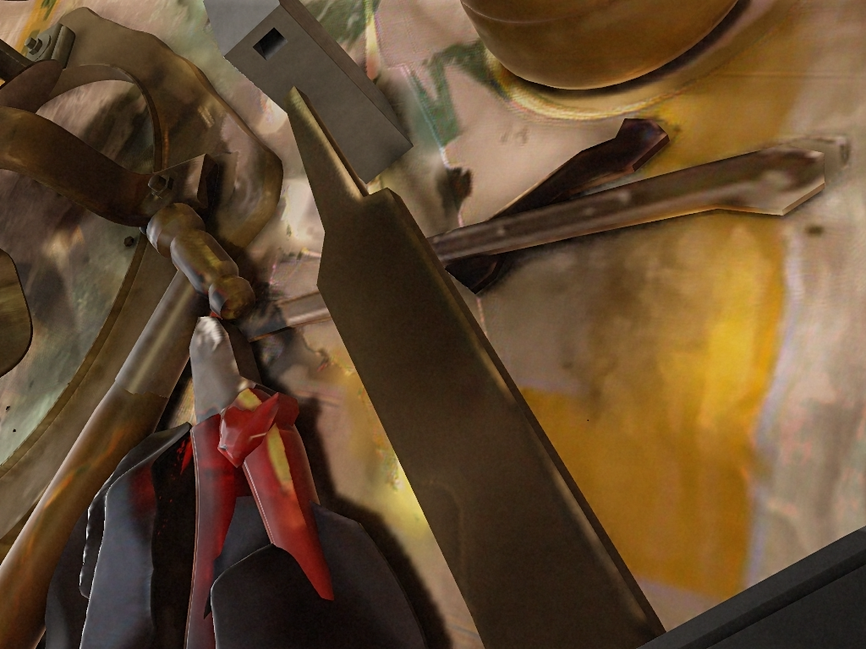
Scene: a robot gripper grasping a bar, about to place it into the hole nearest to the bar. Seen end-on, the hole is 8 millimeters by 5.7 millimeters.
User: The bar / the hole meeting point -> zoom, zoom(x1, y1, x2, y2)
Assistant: zoom(190, 0, 370, 180)
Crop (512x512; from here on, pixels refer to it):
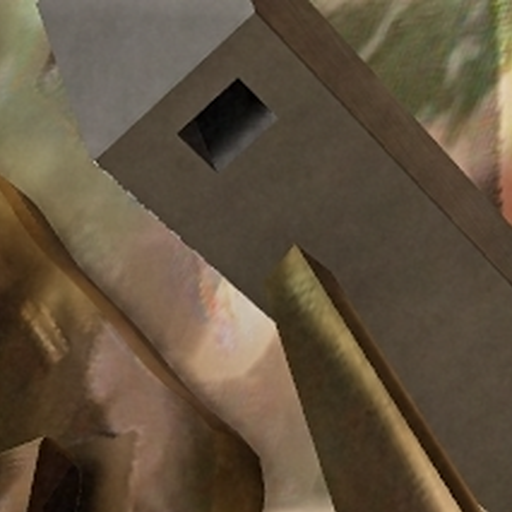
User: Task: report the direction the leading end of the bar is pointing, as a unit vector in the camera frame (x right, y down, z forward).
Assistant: [-0.37, -0.73, 0.57]
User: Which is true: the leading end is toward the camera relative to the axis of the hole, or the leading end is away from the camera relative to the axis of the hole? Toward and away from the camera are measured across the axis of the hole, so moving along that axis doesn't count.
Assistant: away
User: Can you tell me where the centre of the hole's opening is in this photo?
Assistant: (227, 126)
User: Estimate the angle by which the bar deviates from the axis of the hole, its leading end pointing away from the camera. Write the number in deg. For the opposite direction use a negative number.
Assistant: 1
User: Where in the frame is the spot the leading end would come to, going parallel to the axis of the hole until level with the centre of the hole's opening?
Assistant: (248, 167)
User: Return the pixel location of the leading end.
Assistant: (296, 276)
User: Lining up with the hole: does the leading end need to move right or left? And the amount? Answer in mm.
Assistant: left, 0.3 mm
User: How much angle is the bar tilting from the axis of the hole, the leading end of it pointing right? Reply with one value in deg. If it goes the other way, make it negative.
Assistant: -1
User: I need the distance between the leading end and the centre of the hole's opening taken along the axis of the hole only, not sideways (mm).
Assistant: 18.9 mm
